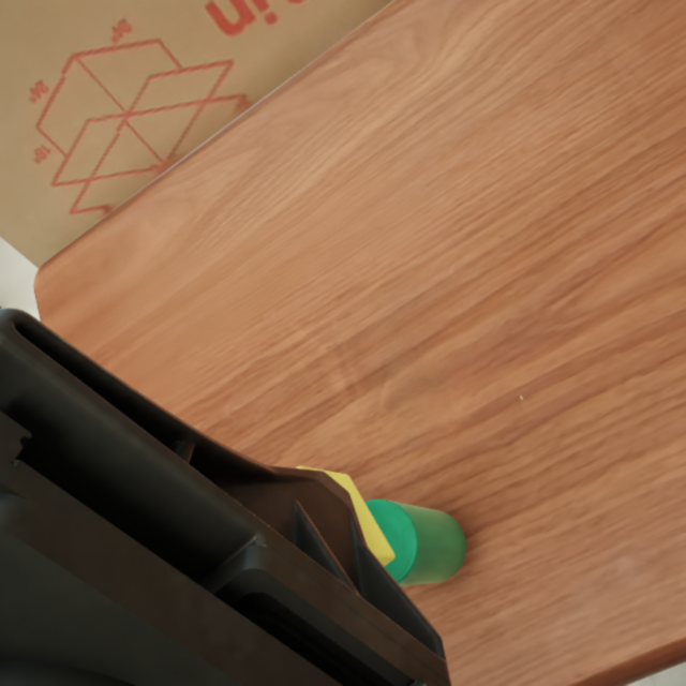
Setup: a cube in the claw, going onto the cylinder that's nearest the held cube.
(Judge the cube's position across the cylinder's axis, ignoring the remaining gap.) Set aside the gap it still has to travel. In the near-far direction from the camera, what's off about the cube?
It's too far from the camera.
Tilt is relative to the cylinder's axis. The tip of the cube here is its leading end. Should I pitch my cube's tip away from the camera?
Yes.
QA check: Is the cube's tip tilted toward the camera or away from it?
The tip is tilted 5° toward the camera.
